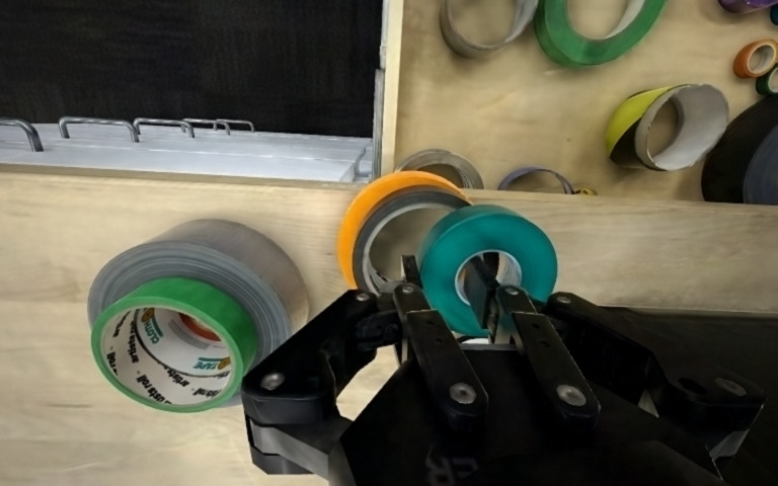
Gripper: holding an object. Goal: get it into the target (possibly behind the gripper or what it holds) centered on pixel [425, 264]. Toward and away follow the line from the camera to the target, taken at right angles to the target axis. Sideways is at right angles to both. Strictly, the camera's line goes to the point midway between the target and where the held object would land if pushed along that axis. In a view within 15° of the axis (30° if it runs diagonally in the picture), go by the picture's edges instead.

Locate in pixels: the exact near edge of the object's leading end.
(455, 209)

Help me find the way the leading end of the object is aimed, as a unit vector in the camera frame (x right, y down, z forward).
[-0.01, -0.36, 0.93]

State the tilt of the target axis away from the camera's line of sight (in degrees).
26

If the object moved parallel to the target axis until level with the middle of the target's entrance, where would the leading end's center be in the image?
(470, 253)

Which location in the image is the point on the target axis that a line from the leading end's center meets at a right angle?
(428, 276)
